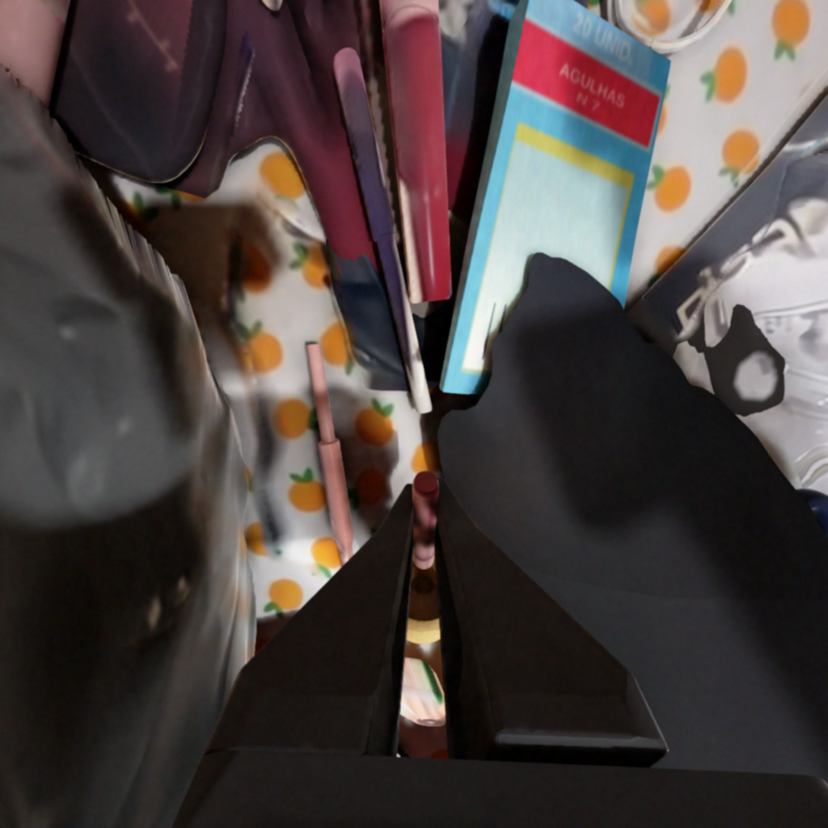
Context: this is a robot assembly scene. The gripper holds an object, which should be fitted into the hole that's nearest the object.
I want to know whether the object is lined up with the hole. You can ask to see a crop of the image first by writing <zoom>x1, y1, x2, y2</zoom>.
<zoom>360, 510, 470, 620</zoom>
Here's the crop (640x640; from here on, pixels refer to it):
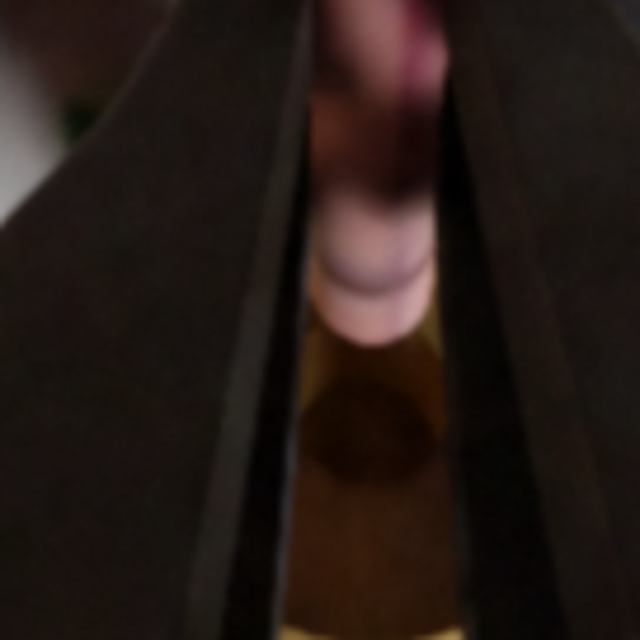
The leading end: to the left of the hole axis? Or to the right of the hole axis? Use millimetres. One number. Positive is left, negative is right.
0.5
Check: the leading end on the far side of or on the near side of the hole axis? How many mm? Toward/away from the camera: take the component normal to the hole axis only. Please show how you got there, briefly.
Leading end at (369,274), hole at (368,393)
Gap along the axis ≈ 6.5 mm
Pushed straight in, it lands at (366,323)
Its miss has a component of 69.2 px to the far side
Scale that way ≈ 14.9 px/mm
Offset = 69.2 / 14.9 = 4.6 mm
=> Far side, 4.6 mm
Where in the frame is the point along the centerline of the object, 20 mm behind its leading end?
(376,106)
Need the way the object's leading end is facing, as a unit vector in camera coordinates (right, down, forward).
[0.00, 0.79, 0.61]
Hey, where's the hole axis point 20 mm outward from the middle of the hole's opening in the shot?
(379,232)
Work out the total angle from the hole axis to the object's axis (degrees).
2 degrees
